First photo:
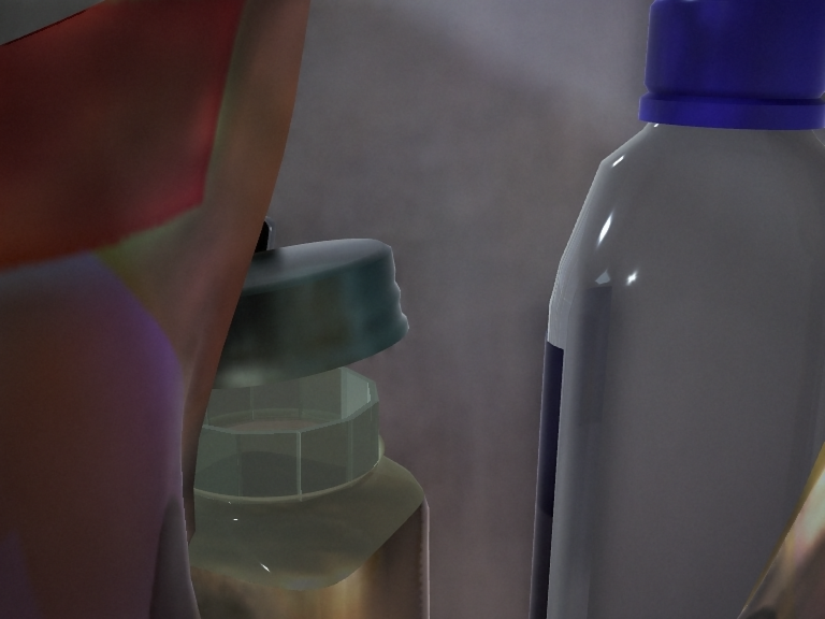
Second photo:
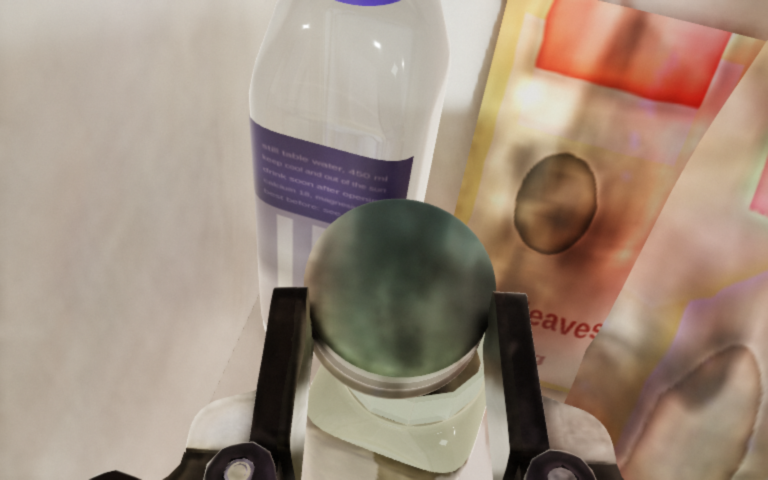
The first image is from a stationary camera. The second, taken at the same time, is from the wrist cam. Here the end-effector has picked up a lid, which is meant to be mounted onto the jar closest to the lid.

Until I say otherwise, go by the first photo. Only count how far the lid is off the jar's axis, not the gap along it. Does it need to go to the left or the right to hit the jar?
left

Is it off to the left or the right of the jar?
right

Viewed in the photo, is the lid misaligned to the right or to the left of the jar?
Right

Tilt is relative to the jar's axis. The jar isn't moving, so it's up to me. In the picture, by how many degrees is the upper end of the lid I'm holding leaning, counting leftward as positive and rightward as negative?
11°

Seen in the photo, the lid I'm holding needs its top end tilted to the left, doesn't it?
No

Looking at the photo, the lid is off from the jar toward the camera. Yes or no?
No

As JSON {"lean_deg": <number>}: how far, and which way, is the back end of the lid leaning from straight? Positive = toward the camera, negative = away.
{"lean_deg": -4}

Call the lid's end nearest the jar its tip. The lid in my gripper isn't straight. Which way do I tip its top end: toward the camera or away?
Toward the camera.
